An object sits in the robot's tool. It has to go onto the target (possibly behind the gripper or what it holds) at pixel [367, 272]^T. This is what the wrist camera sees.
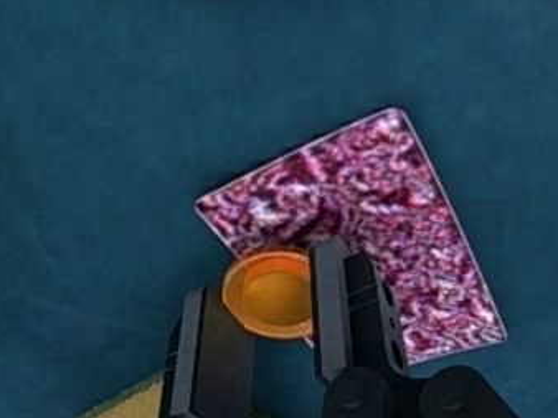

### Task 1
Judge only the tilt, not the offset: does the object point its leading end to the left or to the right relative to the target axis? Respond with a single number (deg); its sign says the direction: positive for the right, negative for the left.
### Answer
-1
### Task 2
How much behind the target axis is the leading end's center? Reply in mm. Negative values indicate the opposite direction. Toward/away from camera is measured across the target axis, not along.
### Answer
-6.2
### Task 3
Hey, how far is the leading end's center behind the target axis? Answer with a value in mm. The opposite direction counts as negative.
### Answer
-6.2
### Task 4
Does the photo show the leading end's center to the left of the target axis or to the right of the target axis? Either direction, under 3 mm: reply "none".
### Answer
Left
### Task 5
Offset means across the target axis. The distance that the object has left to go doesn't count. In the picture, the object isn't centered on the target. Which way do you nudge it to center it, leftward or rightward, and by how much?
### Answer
Rightward, 22.2 mm
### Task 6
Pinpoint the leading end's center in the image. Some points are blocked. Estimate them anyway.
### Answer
(282, 286)
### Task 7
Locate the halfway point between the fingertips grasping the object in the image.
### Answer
(279, 306)
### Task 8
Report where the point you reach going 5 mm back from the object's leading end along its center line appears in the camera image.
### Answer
(281, 300)
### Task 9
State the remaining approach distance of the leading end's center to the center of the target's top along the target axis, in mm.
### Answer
12.2 mm
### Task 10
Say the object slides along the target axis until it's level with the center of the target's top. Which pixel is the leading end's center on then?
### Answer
(285, 254)
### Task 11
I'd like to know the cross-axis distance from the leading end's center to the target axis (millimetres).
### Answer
23.0 mm
